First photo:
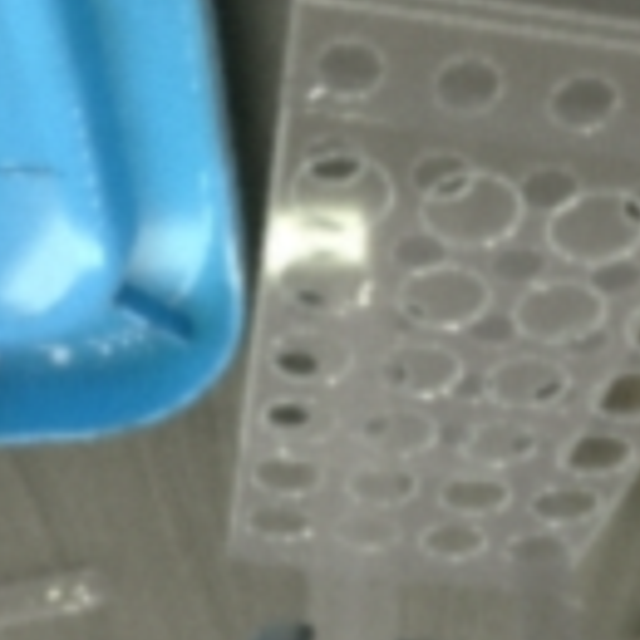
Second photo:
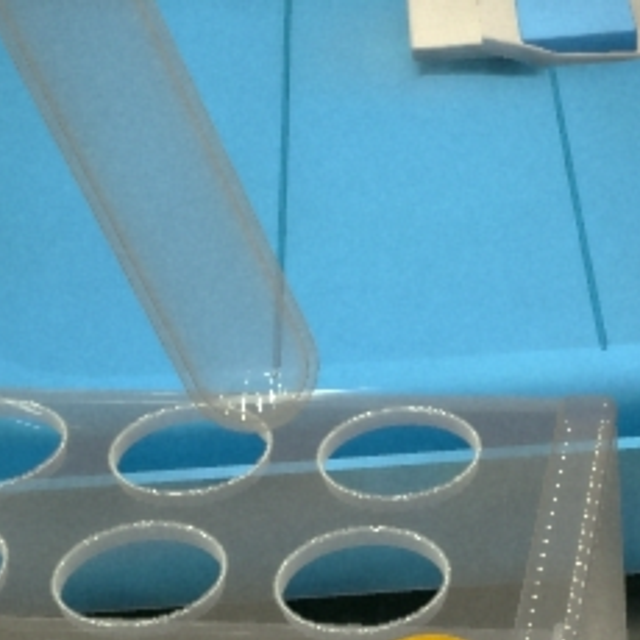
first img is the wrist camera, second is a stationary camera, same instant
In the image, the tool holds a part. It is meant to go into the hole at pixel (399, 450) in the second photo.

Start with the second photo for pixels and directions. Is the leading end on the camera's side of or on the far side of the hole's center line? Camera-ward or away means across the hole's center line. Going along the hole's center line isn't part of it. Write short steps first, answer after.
The second photo: leading end at (276, 417), hole at (399, 450)
The first photo: leading end at (359, 275), hole at (342, 195)
Let g be the gap along the axis, d the offset away from the second photo's camera, and s the offset to the right in the second photo
s ≈ -10.2 mm
In the second photo it looks 3.9 mm out along the axis: 0.83 g + 0.55 d + 0.02 s = 3.9
In the first photo it looks 3.0 mm across the axis (right is positive): -0.99 d - 0.15 s = 3.0
Solving: g = 5.9 mm, d = -1.5 mm
Answer: camera's side
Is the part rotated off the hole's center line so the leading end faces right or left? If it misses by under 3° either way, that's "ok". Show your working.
Leading end at (276, 417)
30 mm back along its center line: (129, 120)
If it were straight, that would be at (229, 99)
The difference has a component of 103.1 px left
At about 12.8 px/mm, that's 103.1 / 12.8 = 8.1 mm
Its tail end leans asin(8.1 / 30) = 16° that way, so its leading end points right
Answer: right
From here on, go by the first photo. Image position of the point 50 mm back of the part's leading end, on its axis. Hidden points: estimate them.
(352, 619)
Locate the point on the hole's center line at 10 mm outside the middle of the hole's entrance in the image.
(339, 247)
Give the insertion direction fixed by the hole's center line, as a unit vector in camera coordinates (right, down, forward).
[0.04, -0.83, 0.56]
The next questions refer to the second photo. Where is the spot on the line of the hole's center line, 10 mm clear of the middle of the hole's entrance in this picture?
(388, 354)
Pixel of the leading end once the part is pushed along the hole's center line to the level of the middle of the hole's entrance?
(285, 474)
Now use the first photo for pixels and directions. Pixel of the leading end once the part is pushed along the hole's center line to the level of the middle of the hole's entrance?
(360, 245)
